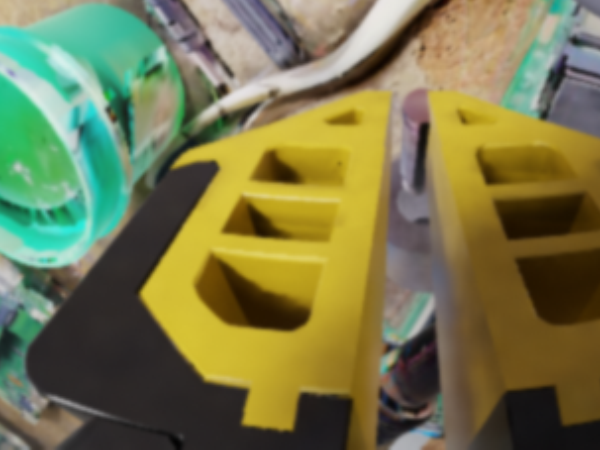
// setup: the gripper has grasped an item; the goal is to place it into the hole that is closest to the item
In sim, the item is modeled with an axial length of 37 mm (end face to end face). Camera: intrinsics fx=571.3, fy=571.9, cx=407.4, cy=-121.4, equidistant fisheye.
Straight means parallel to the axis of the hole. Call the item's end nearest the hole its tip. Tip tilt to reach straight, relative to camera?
4.5° toward the camera.
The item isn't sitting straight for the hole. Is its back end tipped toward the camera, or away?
Toward
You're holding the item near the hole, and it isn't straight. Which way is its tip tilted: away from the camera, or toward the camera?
away
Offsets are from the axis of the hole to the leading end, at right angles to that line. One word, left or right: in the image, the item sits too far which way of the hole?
left
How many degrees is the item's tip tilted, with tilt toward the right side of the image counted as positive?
-3.5°
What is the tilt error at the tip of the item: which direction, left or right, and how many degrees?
Left, 3.5°
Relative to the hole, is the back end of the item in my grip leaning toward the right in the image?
Yes
